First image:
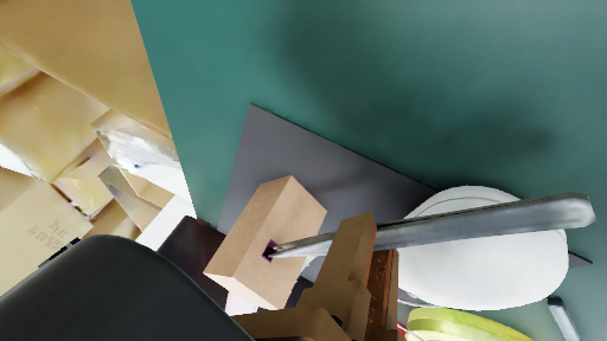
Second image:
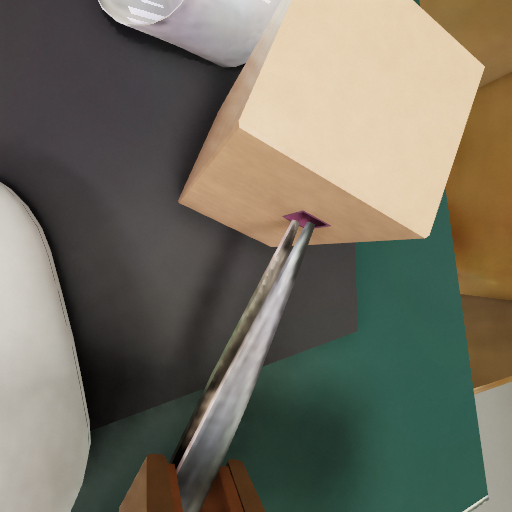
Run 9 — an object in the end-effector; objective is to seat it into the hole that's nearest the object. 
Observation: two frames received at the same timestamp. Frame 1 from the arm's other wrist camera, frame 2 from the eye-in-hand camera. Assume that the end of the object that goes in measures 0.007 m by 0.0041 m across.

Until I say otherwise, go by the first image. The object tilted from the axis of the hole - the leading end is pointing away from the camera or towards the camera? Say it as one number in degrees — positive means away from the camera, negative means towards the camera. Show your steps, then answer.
If it were straight, the object would be seen about 35° from end-on
It's seen about 39° from end-on
Its back end leans 39 - 35 = 4° away from the camera, so its leading end points towards the camera
Answer: -4

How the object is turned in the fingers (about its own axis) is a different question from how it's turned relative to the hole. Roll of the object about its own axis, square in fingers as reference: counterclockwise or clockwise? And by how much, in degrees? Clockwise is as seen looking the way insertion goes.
Clockwise, 1 degree

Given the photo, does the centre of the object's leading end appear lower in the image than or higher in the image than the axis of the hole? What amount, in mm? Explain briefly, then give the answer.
Leading end at (271, 251), hole at (270, 250)
Gap along the axis ≈ 0.5 mm
Pushed straight in, it lands at (270, 251)
Its miss has a component of 1.0 px down in the image
Scale that way ≈ 1.85 px/mm
Offset = 1.0 / 1.85 = 0.5 mm
Answer: Lower, 0.5 mm

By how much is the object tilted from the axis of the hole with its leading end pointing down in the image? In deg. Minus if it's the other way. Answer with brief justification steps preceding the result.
Leading end at (271, 251)
50 mm back along its center line: (341, 241)
If it were straight, that would be at (337, 253)
The difference has a component of 11.7 px up in the image
At about 2.35 px/mm, that's 11.7 / 2.35 = 5.0 mm
Its back end leans asin(5.0 / 50) = 6° that way, so its leading end points down in the image
Answer: 6
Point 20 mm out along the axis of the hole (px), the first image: (293, 251)
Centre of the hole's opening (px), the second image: (304, 220)
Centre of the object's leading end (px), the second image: (303, 221)
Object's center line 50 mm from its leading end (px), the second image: (212, 424)
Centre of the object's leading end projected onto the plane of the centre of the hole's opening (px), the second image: (304, 220)
